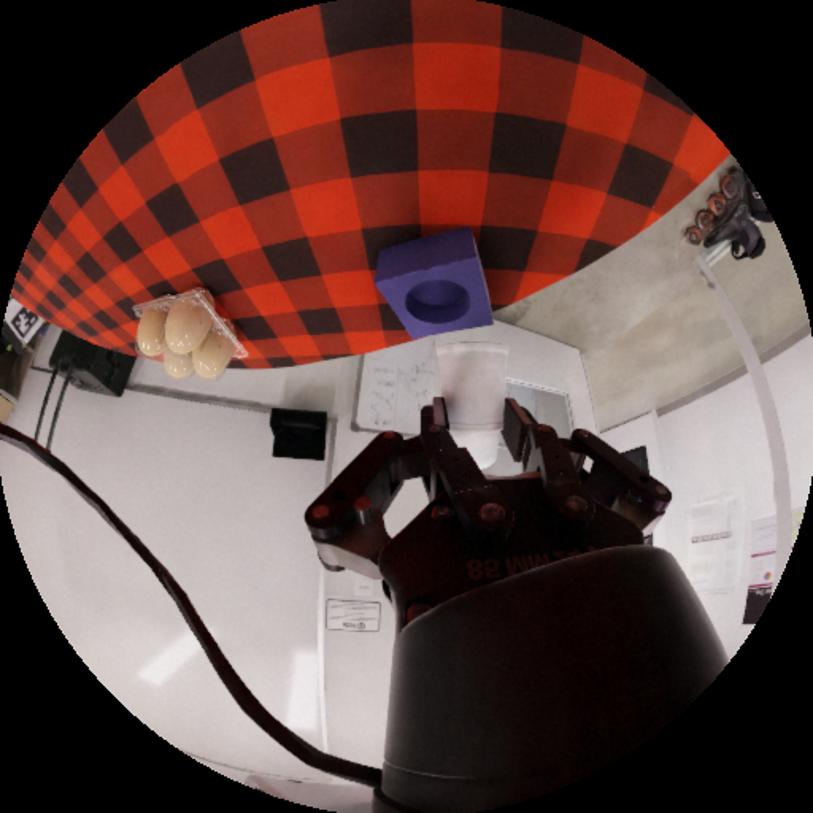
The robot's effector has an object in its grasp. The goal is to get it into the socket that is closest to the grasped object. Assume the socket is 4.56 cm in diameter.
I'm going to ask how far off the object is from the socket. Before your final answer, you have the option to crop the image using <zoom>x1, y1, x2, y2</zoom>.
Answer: <zoom>320, 250, 590, 520</zoom>
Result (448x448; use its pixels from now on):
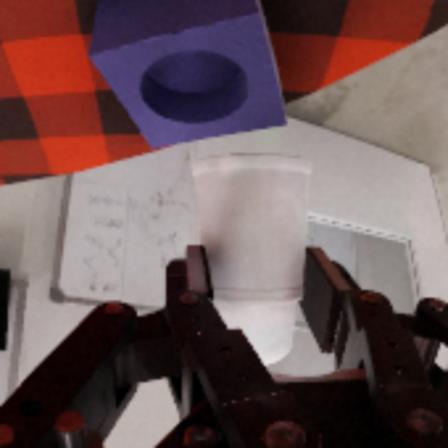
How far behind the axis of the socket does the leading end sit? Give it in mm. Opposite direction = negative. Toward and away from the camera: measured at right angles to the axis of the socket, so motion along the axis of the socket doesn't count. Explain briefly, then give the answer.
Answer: Leading end at (251,163), socket at (194,89)
Gap along the axis ≈ 40.6 mm
Pushed straight in, it lands at (243,81)
Its miss has a component of 5.9 px toward the viewer
Scale that way ≈ 1.63 px/mm
Offset = 5.9 / 1.63 = 3.6 mm
Final answer: -3.6
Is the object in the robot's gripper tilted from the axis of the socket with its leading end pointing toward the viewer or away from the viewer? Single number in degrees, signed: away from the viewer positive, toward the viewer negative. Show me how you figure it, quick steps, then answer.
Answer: If it were straight, the object would be seen about 56° from end-on
It's seen about 81° from end-on
Its back end leans 81 - 56 = 25° away from the viewer, so its leading end points toward the viewer
Final answer: -25
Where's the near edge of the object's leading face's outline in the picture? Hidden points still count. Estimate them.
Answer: (254,152)
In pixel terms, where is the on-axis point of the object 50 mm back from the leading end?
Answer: (252,301)
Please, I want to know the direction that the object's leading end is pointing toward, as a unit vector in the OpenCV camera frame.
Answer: [-0.01, -1.00, -0.05]
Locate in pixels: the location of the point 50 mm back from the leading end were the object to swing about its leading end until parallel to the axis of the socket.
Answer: (260,296)
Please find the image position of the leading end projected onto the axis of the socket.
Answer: (196,170)
